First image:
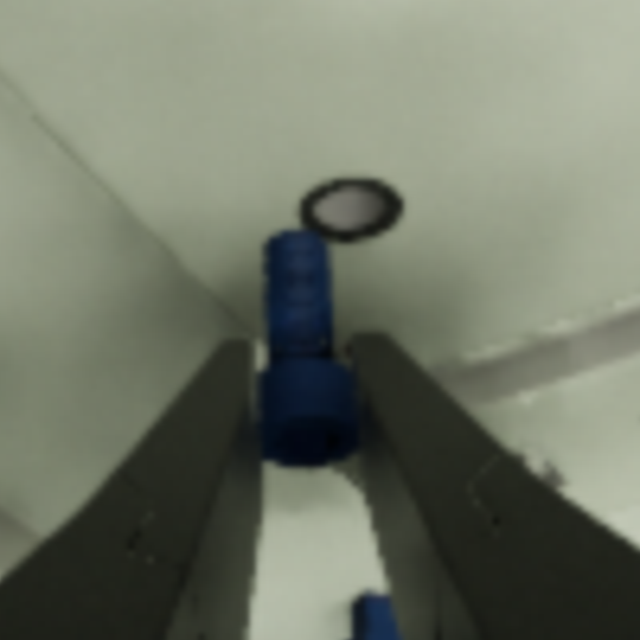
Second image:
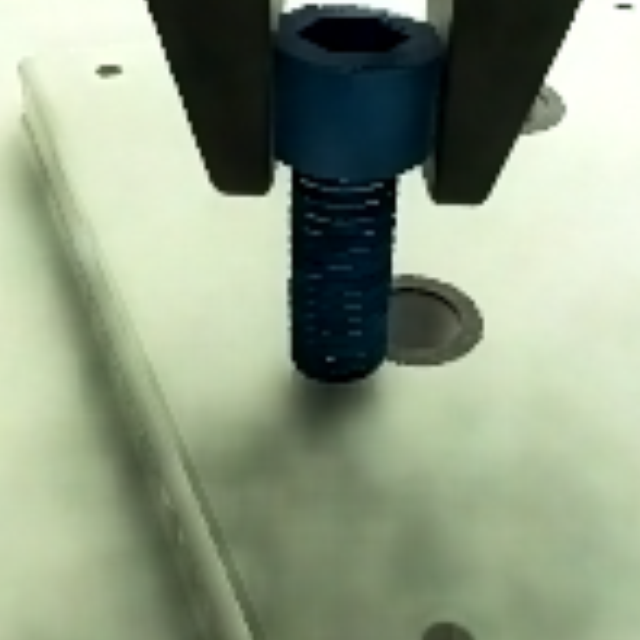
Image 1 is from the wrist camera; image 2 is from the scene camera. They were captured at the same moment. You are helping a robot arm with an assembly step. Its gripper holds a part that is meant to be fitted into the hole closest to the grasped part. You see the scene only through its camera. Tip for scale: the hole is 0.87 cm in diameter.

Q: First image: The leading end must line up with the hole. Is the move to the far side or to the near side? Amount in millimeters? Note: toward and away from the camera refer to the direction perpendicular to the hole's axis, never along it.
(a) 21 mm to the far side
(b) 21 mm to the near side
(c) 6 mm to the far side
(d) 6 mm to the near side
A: d
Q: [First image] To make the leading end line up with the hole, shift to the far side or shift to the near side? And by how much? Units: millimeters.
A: near side, 6 mm
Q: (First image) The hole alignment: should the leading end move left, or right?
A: right
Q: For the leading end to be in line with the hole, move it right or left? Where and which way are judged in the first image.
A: right
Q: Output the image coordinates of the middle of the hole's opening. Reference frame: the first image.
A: (350, 210)
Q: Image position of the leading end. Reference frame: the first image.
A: (296, 248)
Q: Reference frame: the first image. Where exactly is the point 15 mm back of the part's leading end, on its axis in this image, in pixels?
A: (302, 345)
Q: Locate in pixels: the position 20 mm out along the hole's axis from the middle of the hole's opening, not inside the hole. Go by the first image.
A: (363, 345)
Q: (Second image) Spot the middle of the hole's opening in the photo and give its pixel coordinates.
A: (413, 317)
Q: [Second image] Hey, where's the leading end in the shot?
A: (337, 354)
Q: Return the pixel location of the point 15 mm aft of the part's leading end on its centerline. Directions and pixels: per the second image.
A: (346, 206)
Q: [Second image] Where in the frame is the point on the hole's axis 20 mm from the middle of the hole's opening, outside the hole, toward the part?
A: (436, 124)
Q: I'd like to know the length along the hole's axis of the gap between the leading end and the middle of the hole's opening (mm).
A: 1 mm
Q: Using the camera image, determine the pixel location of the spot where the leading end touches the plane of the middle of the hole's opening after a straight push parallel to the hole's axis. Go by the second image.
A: (337, 360)
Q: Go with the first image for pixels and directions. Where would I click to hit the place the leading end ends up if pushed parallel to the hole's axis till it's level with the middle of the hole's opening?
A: (296, 244)
